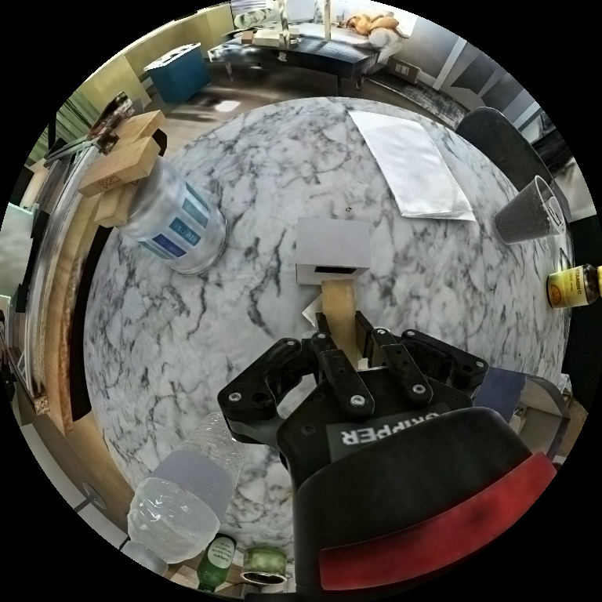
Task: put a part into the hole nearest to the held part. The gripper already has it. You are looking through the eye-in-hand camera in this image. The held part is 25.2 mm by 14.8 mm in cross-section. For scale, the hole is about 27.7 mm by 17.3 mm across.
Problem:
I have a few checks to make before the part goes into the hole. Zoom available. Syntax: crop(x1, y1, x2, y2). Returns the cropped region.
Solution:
crop(260, 220, 400, 360)
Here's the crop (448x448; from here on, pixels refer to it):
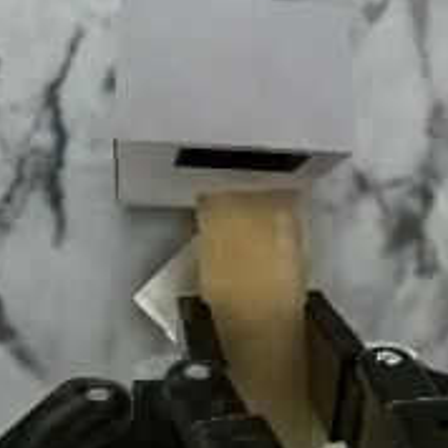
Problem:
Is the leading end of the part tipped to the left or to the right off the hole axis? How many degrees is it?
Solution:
Left, 5°
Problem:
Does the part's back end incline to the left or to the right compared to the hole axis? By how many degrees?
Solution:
Right, 5°
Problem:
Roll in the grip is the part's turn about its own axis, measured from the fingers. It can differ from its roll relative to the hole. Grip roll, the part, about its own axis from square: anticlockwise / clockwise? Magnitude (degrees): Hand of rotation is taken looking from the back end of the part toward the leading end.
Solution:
Anticlockwise, 10°
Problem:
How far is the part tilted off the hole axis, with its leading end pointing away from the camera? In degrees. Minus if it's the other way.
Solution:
0
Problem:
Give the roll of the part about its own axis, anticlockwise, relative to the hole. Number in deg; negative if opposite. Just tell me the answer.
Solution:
9
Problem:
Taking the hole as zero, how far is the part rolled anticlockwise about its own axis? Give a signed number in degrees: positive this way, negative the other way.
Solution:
9
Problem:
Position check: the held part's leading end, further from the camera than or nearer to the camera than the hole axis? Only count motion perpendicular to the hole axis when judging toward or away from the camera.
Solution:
Further
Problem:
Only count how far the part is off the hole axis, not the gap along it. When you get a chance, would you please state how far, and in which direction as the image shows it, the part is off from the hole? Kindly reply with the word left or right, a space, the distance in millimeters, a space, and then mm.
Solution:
right 2 mm
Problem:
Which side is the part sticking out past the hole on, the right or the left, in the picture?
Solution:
right
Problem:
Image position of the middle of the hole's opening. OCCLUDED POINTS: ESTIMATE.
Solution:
(240, 160)
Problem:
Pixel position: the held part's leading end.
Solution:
(246, 196)
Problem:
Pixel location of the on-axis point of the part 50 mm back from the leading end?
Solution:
(258, 398)
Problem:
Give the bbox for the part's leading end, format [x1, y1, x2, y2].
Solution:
[195, 187, 299, 205]
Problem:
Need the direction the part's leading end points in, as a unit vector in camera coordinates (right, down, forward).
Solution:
[-0.04, -0.99, 0.11]
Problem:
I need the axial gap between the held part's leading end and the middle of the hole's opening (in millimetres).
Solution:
7 mm
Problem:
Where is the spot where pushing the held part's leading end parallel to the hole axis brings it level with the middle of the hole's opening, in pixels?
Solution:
(246, 168)
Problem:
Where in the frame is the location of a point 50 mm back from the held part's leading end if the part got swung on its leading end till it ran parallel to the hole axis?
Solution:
(240, 398)
